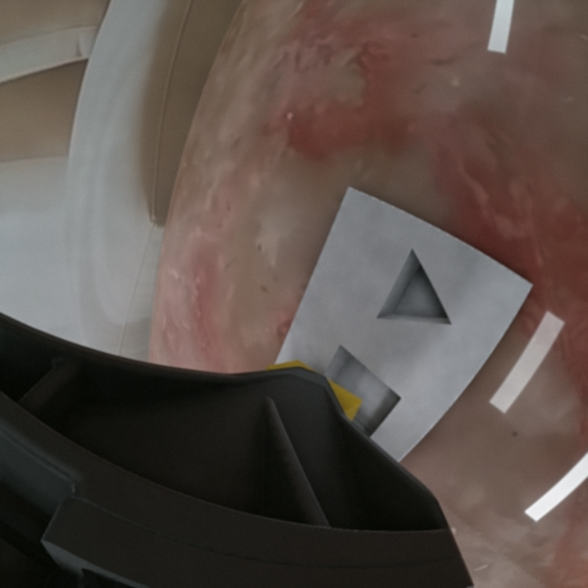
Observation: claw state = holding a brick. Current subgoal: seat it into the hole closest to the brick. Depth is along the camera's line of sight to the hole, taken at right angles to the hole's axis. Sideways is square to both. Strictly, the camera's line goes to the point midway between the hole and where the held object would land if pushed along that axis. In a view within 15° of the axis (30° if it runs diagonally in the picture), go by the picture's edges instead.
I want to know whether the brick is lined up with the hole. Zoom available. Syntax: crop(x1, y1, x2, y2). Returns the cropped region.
crop(230, 280, 440, 490)
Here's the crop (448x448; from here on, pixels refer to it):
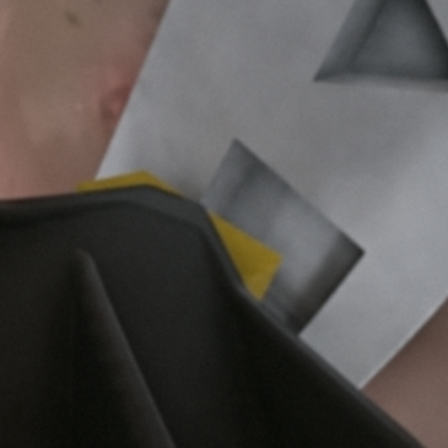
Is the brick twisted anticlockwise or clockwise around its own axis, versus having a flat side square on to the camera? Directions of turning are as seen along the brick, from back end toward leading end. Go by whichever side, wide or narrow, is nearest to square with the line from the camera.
Anticlockwise
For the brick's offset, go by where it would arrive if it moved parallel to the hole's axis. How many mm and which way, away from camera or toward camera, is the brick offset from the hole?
9 mm away from the camera.
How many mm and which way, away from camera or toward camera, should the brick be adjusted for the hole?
9 mm toward the camera.
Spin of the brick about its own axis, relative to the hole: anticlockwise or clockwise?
Anticlockwise
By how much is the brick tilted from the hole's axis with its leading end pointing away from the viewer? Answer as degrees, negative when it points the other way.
10.9
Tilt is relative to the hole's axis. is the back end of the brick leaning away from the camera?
no
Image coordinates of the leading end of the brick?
(178, 281)
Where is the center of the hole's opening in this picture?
(257, 254)
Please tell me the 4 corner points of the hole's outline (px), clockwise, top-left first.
(235, 136), (366, 251), (275, 362), (170, 253)
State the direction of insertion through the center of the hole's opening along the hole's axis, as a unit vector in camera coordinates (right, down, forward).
[0.71, -0.04, 0.70]
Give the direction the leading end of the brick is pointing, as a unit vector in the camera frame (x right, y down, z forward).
[0.59, 0.06, 0.80]
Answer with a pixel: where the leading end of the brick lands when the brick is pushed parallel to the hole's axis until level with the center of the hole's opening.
(222, 259)
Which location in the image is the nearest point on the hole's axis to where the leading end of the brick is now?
(213, 277)
